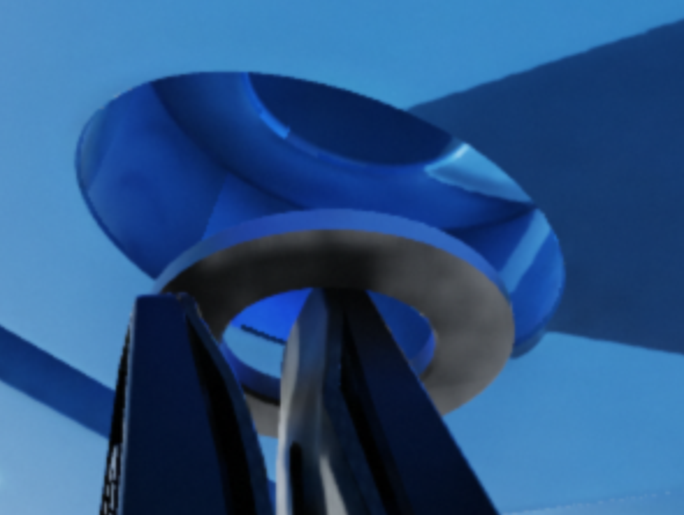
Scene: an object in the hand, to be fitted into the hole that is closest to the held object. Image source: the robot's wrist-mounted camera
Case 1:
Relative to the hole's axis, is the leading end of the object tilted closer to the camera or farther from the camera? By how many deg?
farther, 10 deg
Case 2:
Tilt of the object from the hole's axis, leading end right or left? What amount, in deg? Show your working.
Leading end at (327, 325)
10 mm back along its center line: (329, 432)
If it were straight, that would be at (293, 435)
The difference has a component of 33.6 px right
At about 12.98 px/mm, that's 33.6 / 12.98 = 2.6 mm
Its back end leans asin(2.6 / 10) = 15° that way, so its leading end points left
Answer: left, 15 deg
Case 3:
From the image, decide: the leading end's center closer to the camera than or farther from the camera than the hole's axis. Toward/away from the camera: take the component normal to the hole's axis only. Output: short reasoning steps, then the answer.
Leading end at (327, 325), hole at (310, 240)
Gap along the axis ≈ 4.7 mm
Pushed straight in, it lands at (341, 277)
Its miss has a component of 25.2 px farther from the camera
Scale that way ≈ 6.05 px/mm
Offset = 25.2 / 6.05 = 4.2 mm
Answer: farther
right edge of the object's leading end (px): (503, 342)
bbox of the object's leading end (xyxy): [143, 206, 511, 419]
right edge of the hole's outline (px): (550, 317)
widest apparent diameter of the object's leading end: 369 px
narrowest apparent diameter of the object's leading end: 212 px
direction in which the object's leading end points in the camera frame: [0.00, -0.77, 0.64]
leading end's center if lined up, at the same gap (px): (294, 289)
